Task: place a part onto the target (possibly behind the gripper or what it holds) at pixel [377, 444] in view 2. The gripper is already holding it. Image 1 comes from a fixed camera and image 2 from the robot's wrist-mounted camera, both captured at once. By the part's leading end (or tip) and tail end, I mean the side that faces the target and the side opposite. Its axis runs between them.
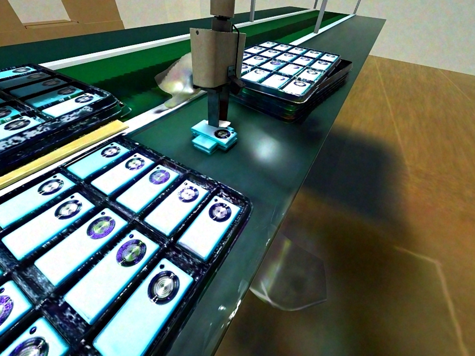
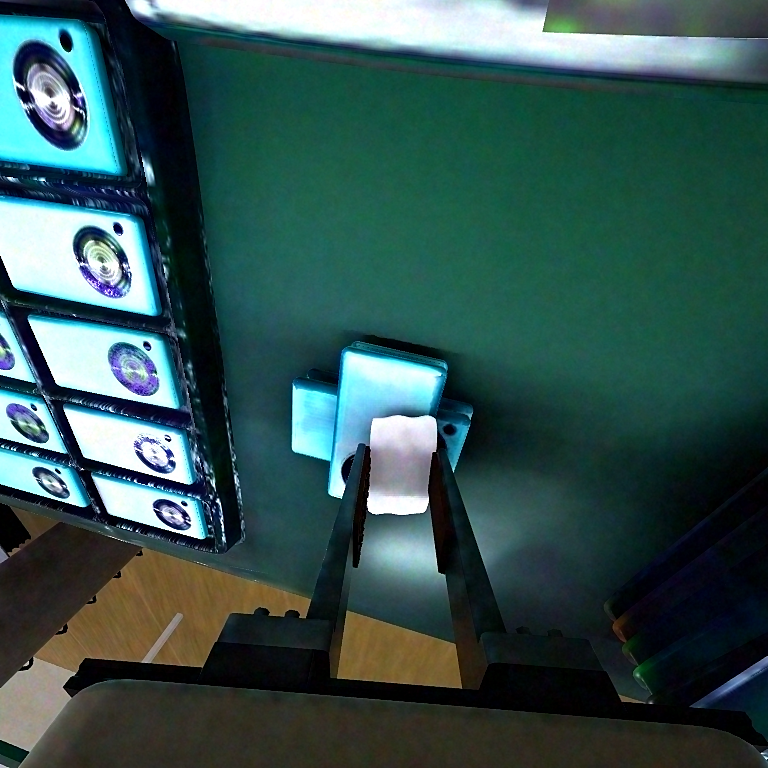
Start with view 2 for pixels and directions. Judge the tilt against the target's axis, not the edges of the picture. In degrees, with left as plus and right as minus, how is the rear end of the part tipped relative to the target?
-7°

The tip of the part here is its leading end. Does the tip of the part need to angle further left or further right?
Further right

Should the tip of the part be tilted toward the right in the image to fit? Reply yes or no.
yes

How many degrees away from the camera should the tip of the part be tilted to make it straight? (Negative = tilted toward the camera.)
-8°

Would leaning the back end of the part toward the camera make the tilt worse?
Yes

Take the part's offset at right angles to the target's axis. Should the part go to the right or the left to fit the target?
It should go to the left.

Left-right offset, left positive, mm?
-15.7 mm

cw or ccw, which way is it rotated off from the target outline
ccw

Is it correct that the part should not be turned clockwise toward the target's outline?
No

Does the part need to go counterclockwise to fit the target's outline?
No
